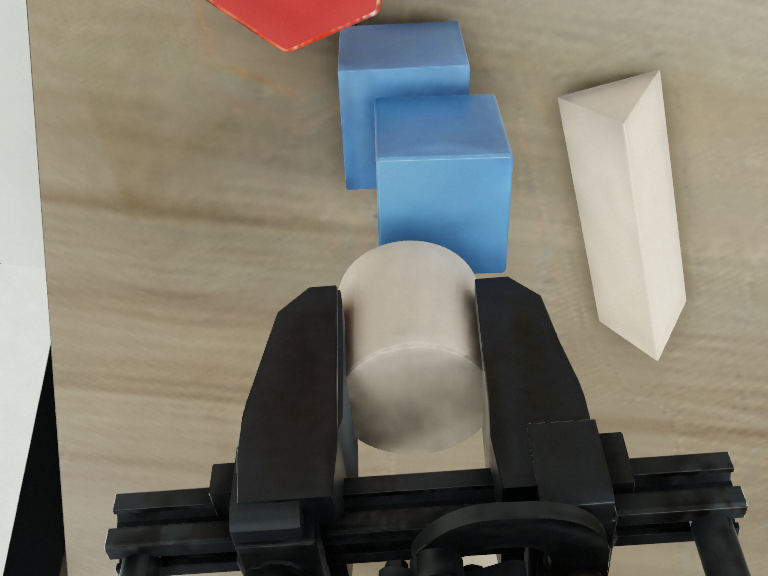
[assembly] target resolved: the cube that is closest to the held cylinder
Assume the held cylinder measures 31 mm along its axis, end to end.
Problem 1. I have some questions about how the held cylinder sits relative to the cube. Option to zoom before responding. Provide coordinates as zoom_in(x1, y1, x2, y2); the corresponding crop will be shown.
zoom_in(180, 130, 560, 510)
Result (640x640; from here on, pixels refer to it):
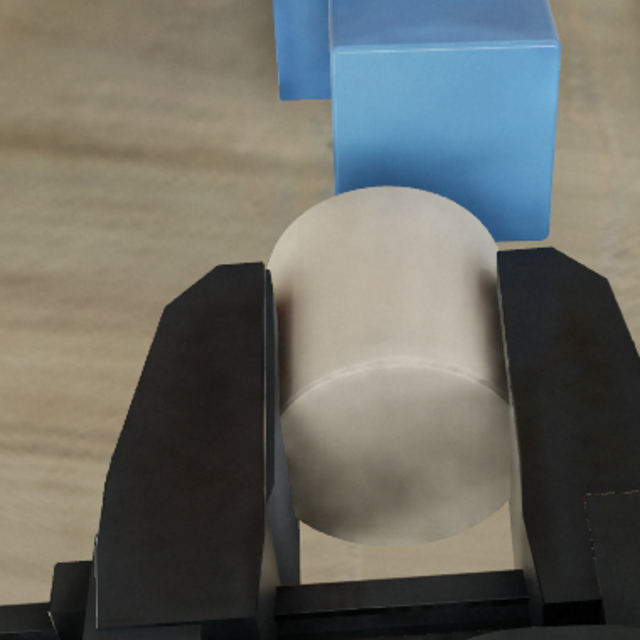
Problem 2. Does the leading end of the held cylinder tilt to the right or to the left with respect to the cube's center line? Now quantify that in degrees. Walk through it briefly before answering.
Leading end at (384, 278)
30 mm back along its center line: (396, 456)
If it were straight, that would be at (396, 442)
The difference has a component of 1.9 px to the left
At about 9.32 px/mm, that's 1.9 / 9.32 = 0.2 mm
Its rear end leans asin(0.2 / 30) = 0° that way
=> 0°
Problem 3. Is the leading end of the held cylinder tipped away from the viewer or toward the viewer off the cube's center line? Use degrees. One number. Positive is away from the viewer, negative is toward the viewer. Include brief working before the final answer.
If it were straight, the held cylinder would be seen about 36° from end-on
It's seen about 40° from end-on
Its rear end leans 40 - 36 = 4° away from the viewer, so its leading end points toward the viewer
=> -4
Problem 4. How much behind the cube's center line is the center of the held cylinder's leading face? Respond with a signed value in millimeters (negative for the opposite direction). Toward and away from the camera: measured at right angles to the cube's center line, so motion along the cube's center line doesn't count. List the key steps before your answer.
Leading end at (384, 278), cube at (444, 149)
Gap along the axis ≈ 7.1 mm
Pushed straight on, it lands at (382, 246)
Its miss has a component of 89.0 px away from the viewer
Scale that way ≈ 6.77 px/mm
Offset = 89.0 / 6.77 = 13.1 mm
=> 13.1
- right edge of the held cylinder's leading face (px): (502, 266)
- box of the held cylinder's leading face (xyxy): [266, 182, 502, 365]
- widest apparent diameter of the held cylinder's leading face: 237 px
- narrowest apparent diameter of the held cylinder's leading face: 181 px
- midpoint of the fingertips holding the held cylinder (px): (387, 329)
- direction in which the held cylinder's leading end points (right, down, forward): [-0.02, -0.63, 0.78]
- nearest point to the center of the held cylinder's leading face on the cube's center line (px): (448, 180)
